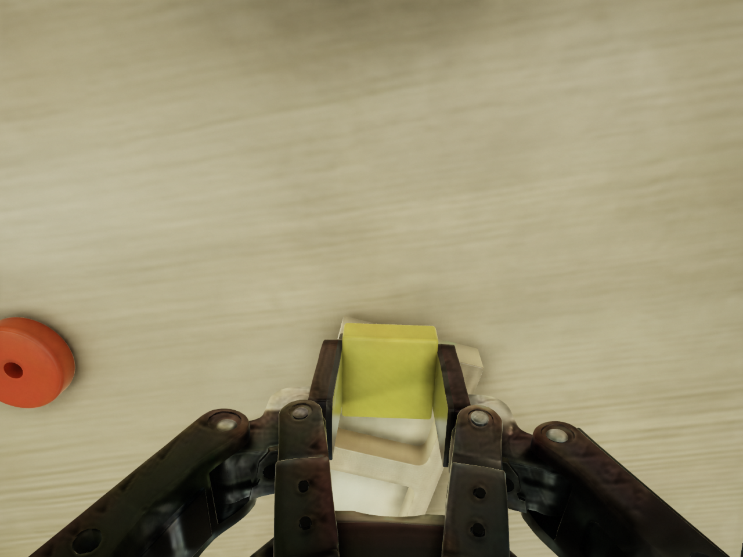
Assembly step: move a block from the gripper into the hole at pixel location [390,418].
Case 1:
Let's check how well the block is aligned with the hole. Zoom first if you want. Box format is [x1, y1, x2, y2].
[130, 120, 560, 550]
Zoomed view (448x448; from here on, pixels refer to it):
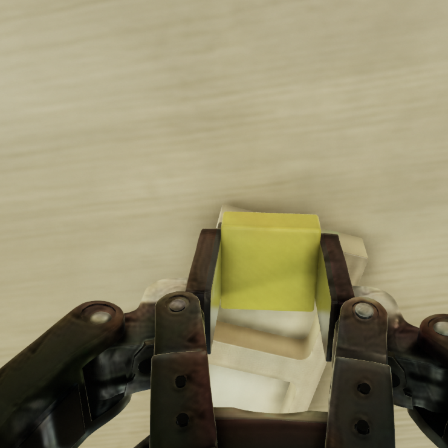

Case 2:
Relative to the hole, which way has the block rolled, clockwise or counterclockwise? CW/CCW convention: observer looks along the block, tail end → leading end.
counterclockwise

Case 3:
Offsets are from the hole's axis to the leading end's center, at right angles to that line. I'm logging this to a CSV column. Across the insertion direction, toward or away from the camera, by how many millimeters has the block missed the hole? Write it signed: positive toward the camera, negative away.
27

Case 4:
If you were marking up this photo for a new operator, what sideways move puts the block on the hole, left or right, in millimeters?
Right, 1 mm

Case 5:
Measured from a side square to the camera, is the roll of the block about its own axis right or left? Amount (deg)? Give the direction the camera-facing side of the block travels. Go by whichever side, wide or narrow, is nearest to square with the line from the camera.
right, 3°

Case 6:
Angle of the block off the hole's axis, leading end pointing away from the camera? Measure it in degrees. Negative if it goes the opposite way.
0

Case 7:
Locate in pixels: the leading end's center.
(268, 253)

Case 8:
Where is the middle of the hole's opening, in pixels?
(270, 310)

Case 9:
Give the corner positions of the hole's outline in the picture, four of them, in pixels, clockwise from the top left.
(230, 254), (339, 280), (307, 362), (206, 339)

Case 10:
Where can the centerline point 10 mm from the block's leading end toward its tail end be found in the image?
(269, 269)

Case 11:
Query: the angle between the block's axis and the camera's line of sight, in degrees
32°

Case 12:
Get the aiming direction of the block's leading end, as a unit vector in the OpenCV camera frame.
[0.02, -0.38, 0.92]

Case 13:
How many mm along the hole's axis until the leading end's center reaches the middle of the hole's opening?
3 mm

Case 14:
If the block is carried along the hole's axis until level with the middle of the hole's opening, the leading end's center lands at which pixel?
(268, 248)
